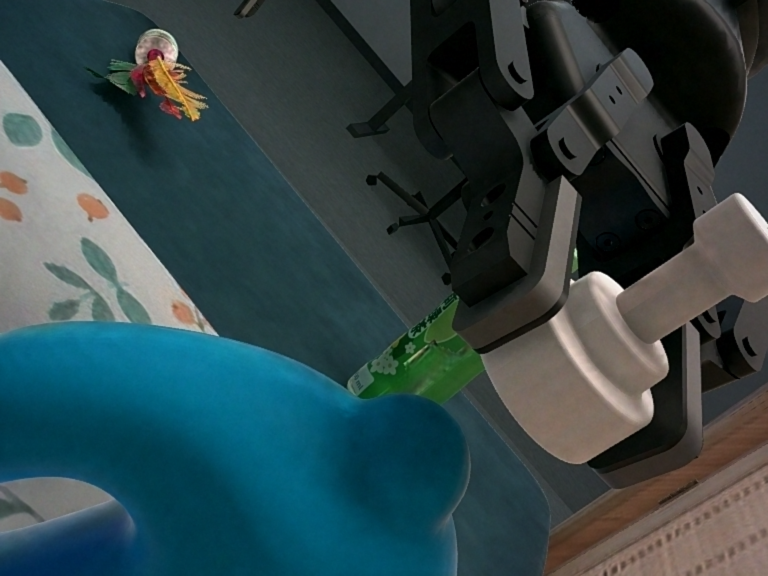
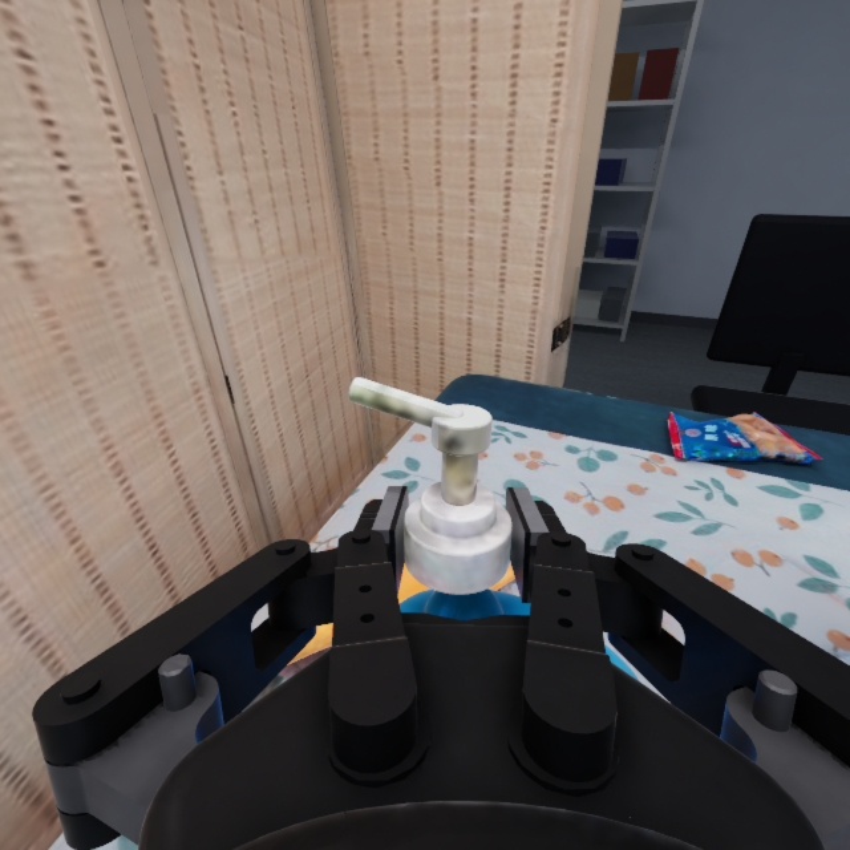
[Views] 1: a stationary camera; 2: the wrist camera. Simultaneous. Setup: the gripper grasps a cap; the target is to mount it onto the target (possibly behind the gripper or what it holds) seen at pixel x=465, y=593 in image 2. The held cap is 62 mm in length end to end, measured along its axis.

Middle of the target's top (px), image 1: (451, 424)
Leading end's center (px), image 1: (533, 385)
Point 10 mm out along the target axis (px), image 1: (488, 396)
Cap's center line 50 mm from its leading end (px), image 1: (753, 242)
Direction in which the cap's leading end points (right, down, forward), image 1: [-0.70, 0.56, 0.44]
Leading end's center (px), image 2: (456, 556)
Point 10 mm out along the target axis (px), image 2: (466, 574)
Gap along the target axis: 18.6 mm
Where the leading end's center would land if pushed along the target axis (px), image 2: (454, 592)
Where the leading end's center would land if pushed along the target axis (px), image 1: (464, 436)
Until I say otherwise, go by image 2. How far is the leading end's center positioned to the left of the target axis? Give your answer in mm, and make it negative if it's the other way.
3.9
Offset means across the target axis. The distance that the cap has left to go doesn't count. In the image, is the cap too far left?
Yes
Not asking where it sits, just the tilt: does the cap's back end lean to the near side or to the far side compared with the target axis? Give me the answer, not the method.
Far side
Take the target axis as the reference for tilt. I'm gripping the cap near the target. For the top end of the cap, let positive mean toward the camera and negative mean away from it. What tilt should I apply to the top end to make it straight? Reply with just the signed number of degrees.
7
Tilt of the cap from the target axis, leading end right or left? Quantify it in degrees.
0°
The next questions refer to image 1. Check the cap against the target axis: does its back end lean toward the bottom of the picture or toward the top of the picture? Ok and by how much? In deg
Down, 3°
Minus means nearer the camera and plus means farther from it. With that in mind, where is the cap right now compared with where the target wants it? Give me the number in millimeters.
+1.7 mm
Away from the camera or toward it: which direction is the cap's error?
Away from the camera.
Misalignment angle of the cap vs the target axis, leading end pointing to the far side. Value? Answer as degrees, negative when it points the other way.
6
